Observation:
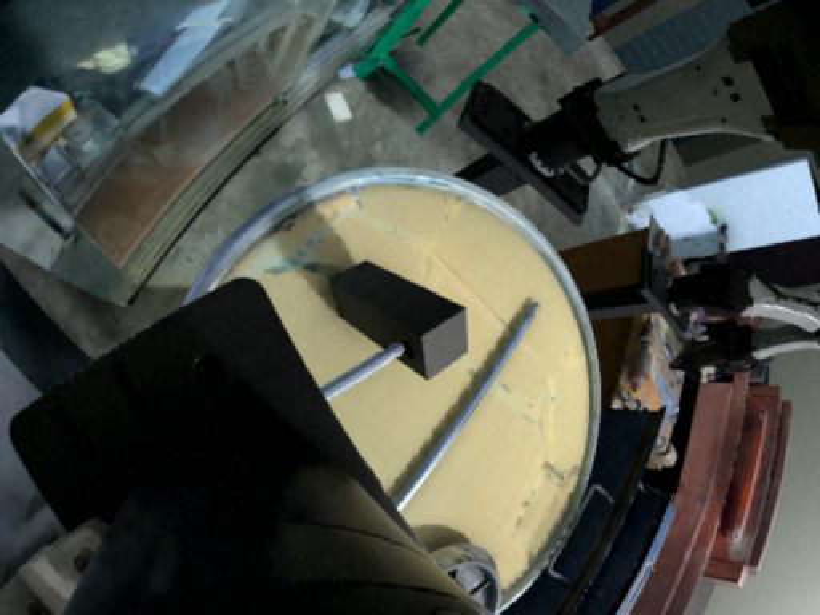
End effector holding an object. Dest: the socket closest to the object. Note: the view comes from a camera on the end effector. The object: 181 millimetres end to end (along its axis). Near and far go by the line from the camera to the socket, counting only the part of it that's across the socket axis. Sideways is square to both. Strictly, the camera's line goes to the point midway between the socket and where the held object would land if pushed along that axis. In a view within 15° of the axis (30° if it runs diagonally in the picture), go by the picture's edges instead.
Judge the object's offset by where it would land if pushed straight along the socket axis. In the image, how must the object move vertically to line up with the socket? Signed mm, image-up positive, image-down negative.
-2.3 mm
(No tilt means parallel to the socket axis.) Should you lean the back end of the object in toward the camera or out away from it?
toward
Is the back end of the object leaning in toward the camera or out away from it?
away
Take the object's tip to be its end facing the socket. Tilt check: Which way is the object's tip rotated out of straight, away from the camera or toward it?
The tip is rotated 7° toward the camera.
